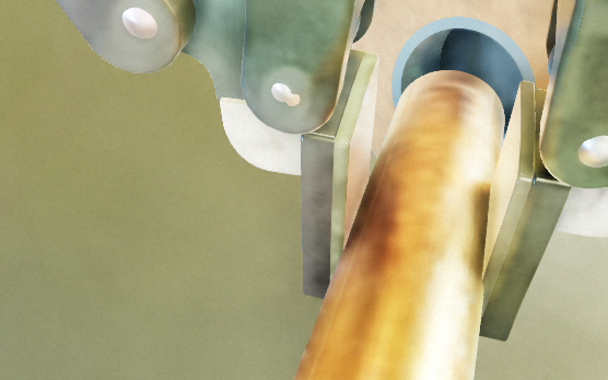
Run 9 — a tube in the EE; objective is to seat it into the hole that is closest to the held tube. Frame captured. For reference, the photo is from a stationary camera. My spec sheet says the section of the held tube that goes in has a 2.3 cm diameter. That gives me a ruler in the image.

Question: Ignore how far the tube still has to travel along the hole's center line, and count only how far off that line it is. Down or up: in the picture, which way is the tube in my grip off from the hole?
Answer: down
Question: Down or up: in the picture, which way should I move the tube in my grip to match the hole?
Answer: up
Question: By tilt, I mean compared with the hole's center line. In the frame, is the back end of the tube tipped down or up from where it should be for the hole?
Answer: down
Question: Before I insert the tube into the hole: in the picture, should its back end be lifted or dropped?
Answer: Lifted
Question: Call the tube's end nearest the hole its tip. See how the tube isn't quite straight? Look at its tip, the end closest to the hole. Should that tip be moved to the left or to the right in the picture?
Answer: Right
